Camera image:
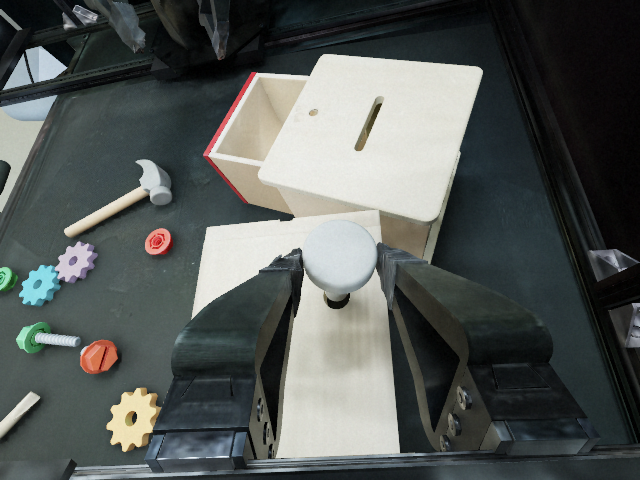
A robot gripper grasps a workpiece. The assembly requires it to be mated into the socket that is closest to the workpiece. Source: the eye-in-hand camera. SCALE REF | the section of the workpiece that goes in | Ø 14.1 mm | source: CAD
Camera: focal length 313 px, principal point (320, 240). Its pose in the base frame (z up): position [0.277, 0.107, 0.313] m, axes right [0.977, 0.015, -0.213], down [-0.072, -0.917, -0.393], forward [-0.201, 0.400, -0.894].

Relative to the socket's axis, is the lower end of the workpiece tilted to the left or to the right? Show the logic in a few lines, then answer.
Lower end at (336, 290)
50 mm back along its center line: (339, 255)
If it were straight, that would be at (318, 263)
The difference has a component of 21.2 px to the right
At about 2.16 px/mm, that's 21.2 / 2.16 = 9.8 mm
Its rear end leans asin(9.8 / 50) = 11° that way, so its lower end points to the left
=> left

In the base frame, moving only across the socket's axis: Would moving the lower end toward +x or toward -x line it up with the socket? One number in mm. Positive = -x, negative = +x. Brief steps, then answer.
Move to the right ≈ -0.5 mm, along [1.00, 0.02, 0.00]
Move toward the bottom of the picture ≈ 2.4 mm, along [0.02, -1.00, 0.00]
x: -0.5 × 1.0 + 2.4 × 0.02 = -0.5 mm
=> 0.5

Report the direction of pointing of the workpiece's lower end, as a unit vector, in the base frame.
[-0.20, -0.07, -0.98]

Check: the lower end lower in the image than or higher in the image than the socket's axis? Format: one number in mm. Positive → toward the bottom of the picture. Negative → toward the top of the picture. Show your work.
Lower end at (336, 290), socket at (336, 295)
Gap along the axis ≈ 3.3 mm
Pushed straight in, it lands at (337, 291)
Its miss has a component of 3.8 px toward the top of the picture
Scale that way ≈ 1.62 px/mm
Offset = 3.8 / 1.62 = 2.3 mm
=> -2.3

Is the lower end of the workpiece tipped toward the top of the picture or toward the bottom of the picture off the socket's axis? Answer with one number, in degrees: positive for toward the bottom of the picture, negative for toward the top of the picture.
4

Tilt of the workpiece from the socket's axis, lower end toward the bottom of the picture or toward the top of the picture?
down

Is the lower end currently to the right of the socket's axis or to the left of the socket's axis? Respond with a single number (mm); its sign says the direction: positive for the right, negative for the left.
0.5

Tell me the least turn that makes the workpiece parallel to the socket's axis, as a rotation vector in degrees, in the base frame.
[4, -11, 0]
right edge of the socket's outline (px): (350, 294)
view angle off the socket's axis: 16 deg
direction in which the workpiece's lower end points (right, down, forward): [0.02, 0.46, 0.89]
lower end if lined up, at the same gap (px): (335, 294)
